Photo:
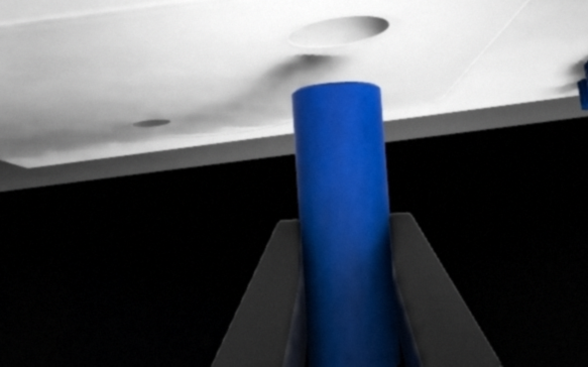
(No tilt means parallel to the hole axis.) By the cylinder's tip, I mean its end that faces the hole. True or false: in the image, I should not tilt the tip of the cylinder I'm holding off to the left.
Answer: False
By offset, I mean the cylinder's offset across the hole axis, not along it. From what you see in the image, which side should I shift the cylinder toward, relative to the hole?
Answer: The right
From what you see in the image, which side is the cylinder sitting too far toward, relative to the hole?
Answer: The left
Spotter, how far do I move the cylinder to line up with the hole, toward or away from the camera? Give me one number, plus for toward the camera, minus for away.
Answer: +11 mm
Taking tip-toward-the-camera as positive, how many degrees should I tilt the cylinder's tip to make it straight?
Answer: -2 degrees
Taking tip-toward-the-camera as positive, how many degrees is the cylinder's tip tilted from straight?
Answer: 2 degrees
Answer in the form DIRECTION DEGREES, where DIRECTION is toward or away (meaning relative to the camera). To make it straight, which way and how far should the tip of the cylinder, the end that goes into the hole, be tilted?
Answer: away 2
